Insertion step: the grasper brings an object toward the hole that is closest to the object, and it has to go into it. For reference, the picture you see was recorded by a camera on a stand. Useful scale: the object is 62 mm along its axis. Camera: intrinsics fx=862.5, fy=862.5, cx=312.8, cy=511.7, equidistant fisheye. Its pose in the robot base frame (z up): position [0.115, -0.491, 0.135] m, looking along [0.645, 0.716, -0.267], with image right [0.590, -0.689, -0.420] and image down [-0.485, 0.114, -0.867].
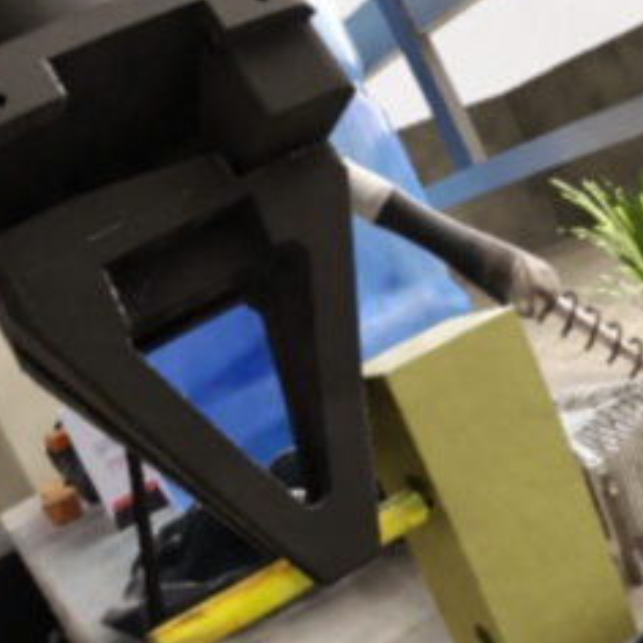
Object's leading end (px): (419, 502)
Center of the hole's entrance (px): (420, 491)
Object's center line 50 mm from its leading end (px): (205, 623)
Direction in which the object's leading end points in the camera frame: [0.85, -0.47, 0.25]
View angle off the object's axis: 69°
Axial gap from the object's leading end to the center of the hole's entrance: 2 mm
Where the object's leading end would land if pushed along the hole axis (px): (426, 497)
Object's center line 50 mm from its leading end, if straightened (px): (208, 628)
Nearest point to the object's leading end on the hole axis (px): (412, 496)
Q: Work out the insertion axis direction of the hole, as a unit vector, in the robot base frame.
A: [0.89, -0.45, 0.00]
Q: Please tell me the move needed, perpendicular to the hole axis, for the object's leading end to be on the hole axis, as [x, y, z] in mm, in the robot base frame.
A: [0.8, 1.7, 1.3]
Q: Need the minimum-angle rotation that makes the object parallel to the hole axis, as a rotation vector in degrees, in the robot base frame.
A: [0, -1, 1]
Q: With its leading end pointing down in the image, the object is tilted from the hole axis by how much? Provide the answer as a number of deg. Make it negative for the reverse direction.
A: 1
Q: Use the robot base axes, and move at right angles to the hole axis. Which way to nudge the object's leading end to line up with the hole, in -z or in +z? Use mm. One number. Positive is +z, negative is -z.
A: 1
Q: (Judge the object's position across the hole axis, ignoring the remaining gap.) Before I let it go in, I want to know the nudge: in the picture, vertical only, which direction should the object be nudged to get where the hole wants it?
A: Up
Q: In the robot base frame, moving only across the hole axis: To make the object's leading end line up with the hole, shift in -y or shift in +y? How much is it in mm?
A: +y, 2 mm
